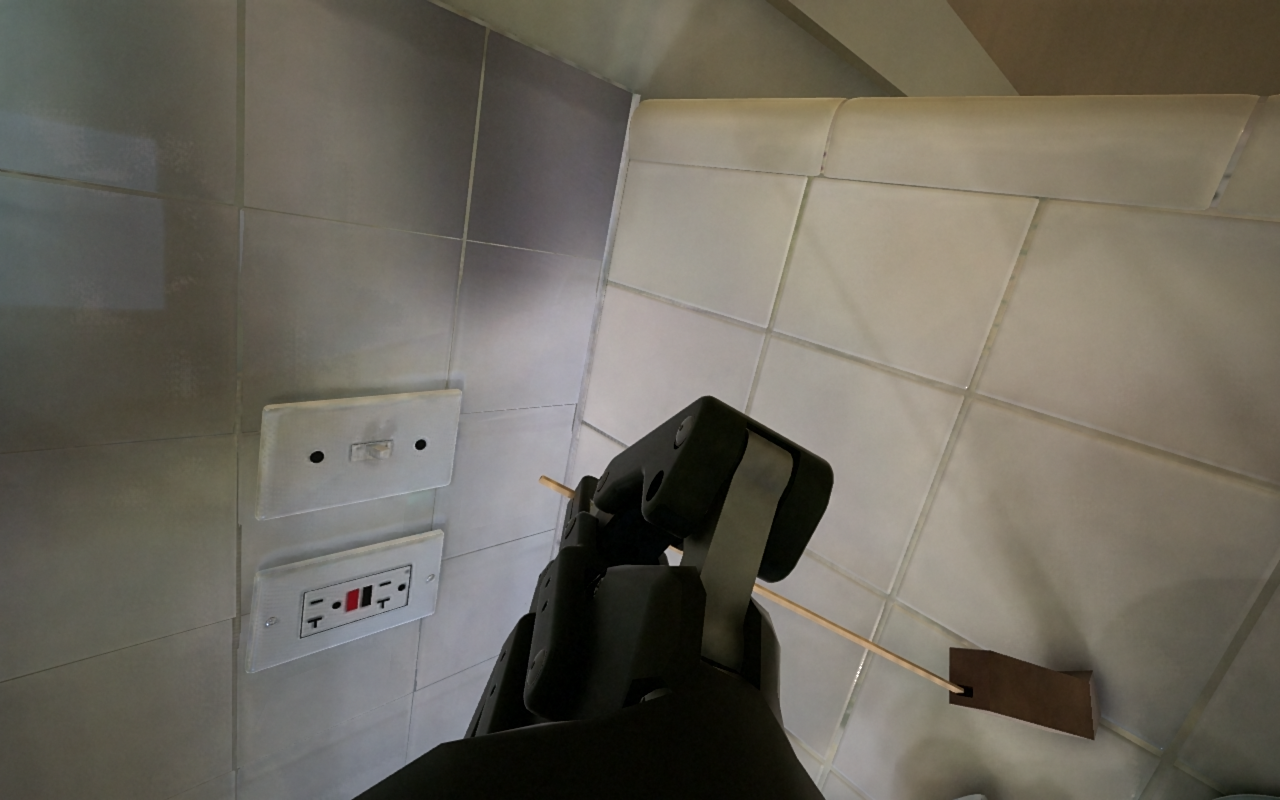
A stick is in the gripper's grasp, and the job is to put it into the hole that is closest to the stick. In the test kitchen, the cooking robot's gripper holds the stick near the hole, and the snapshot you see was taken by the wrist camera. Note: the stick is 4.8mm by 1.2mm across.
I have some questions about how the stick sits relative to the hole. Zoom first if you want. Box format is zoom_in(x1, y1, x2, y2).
zoom_in(900, 650, 1000, 750)
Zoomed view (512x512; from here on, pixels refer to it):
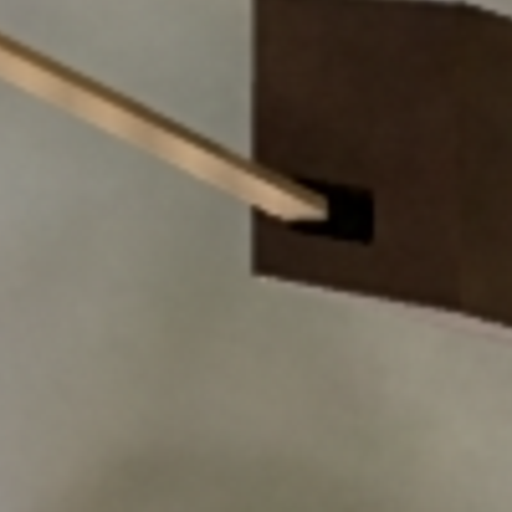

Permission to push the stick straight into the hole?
No. Tilt the stick's back end 9° toward the bottom of the picture, pivoting on its leading end. Twist it 8° clockwise, as seen from its back end. Then push it straight in.
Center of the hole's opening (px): (330, 209)
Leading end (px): (304, 209)
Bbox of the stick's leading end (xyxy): [277, 200, 332, 218]
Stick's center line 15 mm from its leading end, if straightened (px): (149, 165)
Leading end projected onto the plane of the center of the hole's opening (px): (330, 216)
